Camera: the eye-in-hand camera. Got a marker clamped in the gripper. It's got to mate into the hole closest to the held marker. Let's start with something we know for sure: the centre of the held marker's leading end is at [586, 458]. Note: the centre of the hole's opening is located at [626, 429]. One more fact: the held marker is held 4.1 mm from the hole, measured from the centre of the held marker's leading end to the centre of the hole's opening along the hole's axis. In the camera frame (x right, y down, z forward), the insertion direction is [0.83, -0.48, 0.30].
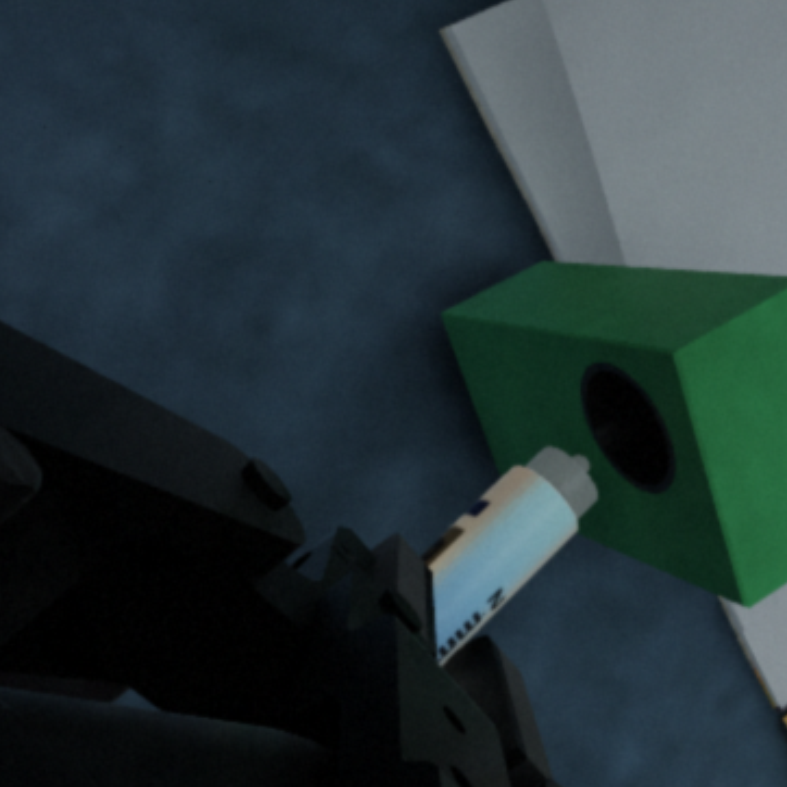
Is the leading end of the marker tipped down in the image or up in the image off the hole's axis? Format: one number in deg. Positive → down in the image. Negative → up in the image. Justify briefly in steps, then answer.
Leading end at [586, 458]
30 mm back along its center line: [443, 598]
If it were straight, that would be at [415, 557]
The difference has a component of 49.4 px down in the image
At about 7.17 px/mm, that's 49.4 / 7.17 = 6.9 mm
Its back end leans asin(6.9 / 30) = 13° that way, so its leading end points up in the image
=> -13
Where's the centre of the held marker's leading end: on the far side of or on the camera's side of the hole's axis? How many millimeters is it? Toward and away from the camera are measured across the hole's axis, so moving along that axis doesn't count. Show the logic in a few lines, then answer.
Leading end at [586, 458], hole at [626, 429]
Gap along the axis ≈ 4.1 mm
Pushed straight in, it lands at [607, 446]
Its miss has a component of 24.5 px away from the camera
Scale that way ≈ 3.2 px/mm
Offset = 24.5 / 3.2 = 7.7 mm
=> Far side, 7.7 mm
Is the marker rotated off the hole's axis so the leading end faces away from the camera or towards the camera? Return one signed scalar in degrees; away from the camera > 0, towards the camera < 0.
-2
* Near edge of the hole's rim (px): [653, 412]
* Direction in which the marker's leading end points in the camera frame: [0.70, -0.67, 0.25]
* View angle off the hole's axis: 62°
